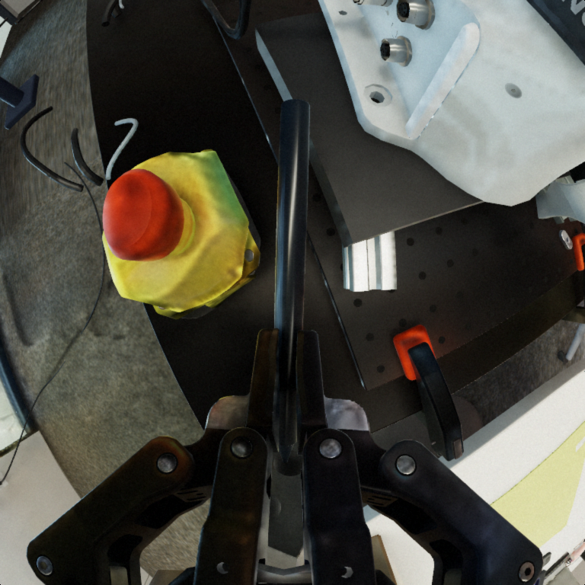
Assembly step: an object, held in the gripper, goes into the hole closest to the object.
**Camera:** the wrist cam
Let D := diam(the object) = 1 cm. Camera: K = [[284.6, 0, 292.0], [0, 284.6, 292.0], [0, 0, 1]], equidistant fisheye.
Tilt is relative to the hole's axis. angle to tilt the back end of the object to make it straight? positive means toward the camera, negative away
+9.6°
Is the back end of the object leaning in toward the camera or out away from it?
away
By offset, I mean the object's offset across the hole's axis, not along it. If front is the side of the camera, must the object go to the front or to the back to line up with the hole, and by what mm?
To the back, 1.8 mm.
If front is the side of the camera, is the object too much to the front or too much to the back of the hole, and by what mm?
Too much to the front, 1.8 mm.
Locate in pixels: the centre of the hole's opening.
[290, 462]
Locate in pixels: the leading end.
[284, 462]
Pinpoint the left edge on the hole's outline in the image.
[273, 462]
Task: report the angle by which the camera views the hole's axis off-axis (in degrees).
34.8
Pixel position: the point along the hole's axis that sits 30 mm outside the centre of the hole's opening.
[291, 420]
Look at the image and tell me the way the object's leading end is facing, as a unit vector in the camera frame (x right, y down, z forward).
[-0.03, 0.98, 0.20]
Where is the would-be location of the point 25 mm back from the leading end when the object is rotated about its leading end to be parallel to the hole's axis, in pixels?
[285, 426]
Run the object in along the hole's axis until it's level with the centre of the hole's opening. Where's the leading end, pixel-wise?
[284, 465]
